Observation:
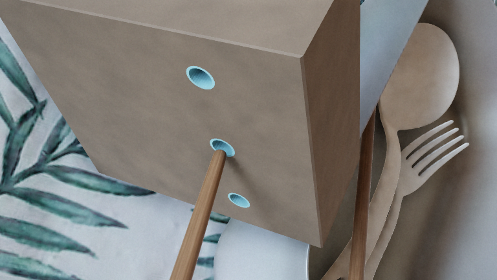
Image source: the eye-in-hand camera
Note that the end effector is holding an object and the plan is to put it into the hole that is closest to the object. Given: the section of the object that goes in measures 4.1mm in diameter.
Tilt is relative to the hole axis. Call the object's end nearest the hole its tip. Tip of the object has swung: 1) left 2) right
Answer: 1
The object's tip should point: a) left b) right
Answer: b
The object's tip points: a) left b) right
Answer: a
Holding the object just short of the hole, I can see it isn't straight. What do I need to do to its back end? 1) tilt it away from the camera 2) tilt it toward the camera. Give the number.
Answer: 1
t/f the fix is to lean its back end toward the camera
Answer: false
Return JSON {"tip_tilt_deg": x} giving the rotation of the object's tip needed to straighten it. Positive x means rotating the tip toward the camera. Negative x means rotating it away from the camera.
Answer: {"tip_tilt_deg": 9}
